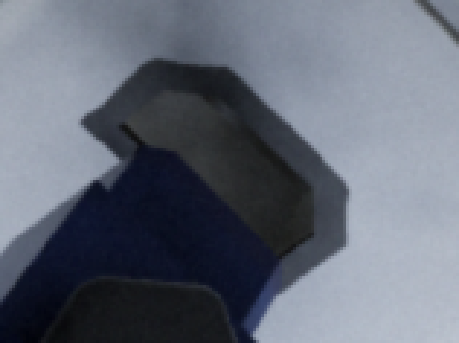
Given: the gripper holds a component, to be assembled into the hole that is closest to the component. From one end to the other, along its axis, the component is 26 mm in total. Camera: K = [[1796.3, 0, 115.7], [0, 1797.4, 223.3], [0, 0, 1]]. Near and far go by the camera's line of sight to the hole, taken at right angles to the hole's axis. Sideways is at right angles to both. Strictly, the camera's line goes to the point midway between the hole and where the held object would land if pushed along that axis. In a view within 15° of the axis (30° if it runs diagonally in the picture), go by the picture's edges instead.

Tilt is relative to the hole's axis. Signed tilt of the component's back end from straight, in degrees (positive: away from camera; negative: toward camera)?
+4°
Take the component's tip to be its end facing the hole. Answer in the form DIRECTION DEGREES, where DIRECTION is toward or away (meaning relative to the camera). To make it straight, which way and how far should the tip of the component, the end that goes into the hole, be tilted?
away 4
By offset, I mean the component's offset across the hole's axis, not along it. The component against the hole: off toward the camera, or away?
toward the camera
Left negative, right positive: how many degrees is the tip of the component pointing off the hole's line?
4°
